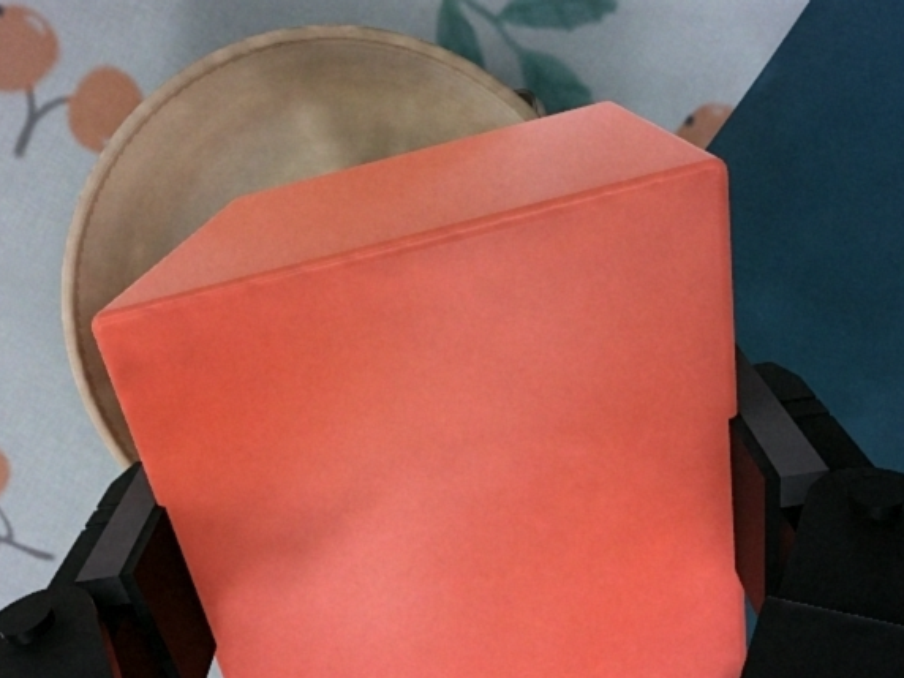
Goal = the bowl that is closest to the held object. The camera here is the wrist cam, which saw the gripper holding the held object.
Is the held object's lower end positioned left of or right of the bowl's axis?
Right
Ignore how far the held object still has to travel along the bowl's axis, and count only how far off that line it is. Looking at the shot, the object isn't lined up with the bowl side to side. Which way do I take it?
Left
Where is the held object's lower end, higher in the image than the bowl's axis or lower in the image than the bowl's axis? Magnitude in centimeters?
0.08 cm lower
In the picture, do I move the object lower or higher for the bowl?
Move it higher in the picture.
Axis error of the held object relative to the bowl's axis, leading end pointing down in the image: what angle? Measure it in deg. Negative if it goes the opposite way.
-10.7
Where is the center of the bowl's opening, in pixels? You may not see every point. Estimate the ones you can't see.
(342,324)
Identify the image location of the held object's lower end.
(453,336)
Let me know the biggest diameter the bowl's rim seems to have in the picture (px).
540
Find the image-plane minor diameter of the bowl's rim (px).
523
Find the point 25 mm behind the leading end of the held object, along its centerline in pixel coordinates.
(454,388)
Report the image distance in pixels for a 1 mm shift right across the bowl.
4.8
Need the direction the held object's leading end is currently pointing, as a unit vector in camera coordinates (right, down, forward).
[-0.01, -0.40, 0.91]
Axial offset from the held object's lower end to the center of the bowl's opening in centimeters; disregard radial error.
Hard to tell when looking along the axis: about 0.30 to 2.20 cm. A side view would settle it.
